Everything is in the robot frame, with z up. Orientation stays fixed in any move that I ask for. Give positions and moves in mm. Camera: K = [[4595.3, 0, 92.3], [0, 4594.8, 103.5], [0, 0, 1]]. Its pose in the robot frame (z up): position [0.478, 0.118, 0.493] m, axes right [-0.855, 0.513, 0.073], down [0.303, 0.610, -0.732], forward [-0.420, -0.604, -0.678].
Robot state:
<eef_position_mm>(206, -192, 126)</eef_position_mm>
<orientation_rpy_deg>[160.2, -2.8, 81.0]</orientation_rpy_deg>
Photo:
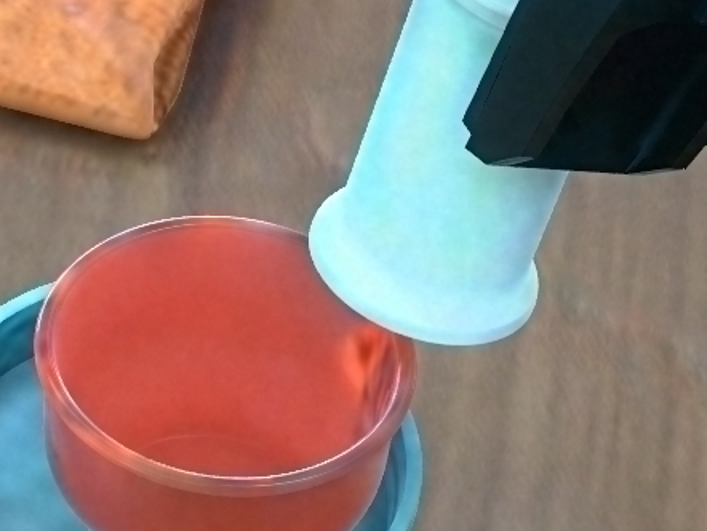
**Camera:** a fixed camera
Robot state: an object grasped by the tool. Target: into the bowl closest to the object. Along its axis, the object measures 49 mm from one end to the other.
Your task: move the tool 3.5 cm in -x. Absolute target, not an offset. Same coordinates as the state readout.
(171, -192, 126)

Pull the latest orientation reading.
[160.2, -2.8, 81.0]
